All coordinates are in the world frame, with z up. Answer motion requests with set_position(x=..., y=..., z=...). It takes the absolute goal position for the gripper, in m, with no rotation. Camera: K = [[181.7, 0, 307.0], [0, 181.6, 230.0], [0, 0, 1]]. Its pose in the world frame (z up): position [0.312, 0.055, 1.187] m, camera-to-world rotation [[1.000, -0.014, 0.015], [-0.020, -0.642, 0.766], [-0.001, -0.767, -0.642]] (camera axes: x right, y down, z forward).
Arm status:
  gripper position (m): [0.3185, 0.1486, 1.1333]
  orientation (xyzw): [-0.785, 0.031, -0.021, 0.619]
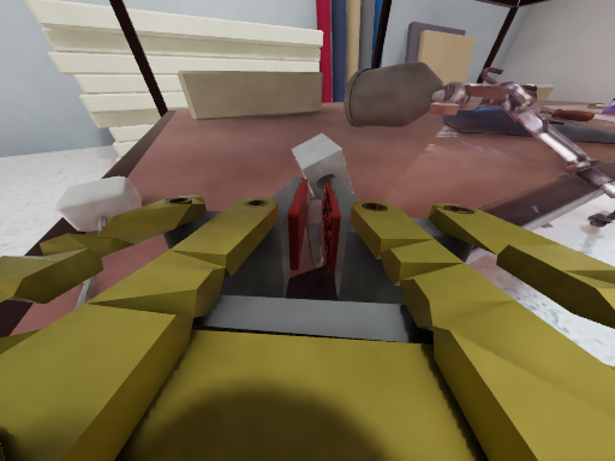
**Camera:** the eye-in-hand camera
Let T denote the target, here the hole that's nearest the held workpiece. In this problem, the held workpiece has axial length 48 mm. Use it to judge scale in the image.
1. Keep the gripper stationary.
set_position(x=0.3185, y=0.1486, z=1.1333)
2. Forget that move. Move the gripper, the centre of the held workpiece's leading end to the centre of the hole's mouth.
set_position(x=0.3255, y=0.1530, z=1.1417)
